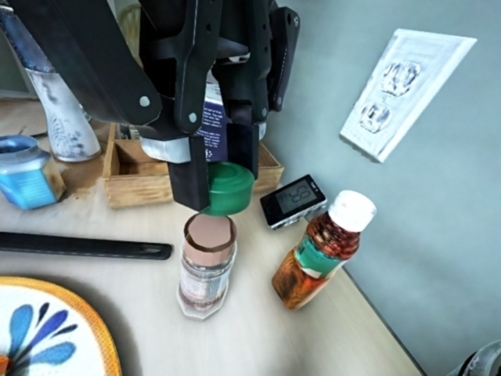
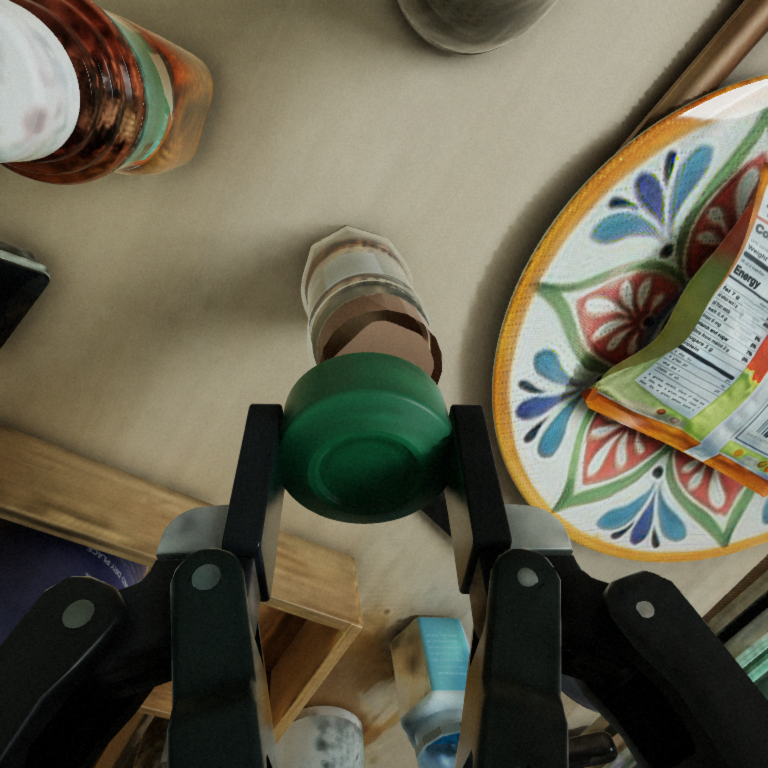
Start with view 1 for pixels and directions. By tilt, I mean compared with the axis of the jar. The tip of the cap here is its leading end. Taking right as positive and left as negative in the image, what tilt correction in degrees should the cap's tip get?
-6°

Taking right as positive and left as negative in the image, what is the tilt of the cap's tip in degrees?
6°

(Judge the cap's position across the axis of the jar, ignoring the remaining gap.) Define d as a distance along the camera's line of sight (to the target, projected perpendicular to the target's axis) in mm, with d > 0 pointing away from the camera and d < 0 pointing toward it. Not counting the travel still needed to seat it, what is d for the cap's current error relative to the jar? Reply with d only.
7.0

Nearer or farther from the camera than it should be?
farther

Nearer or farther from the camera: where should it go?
nearer

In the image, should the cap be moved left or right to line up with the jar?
Left

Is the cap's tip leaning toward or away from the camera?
It's leaning toward the camera.

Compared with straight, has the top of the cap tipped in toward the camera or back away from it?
It has tipped 10 degrees back away from the camera.
